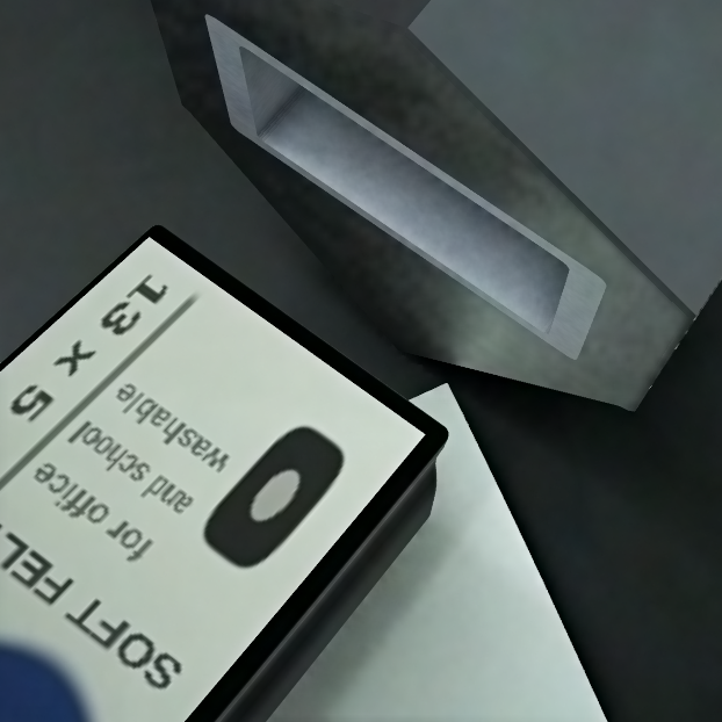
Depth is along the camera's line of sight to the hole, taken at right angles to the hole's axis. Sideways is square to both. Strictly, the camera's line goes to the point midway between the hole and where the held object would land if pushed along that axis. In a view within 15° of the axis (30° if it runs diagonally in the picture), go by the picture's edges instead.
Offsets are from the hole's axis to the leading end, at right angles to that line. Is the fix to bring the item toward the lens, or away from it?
Toward the lens, 9 mm.
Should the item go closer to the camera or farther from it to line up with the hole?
Closer
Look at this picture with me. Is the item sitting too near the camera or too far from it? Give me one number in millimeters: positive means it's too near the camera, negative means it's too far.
-9 mm
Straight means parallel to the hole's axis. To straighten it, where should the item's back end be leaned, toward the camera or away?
It should be leaned away from the camera.
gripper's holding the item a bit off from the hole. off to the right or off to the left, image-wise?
to the right
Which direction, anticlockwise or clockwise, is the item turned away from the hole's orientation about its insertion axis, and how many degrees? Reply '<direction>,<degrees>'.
anticlockwise,4
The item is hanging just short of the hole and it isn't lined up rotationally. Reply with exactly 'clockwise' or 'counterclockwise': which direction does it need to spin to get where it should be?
clockwise
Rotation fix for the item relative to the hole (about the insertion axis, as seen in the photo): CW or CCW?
CW
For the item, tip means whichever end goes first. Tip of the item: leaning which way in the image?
Right
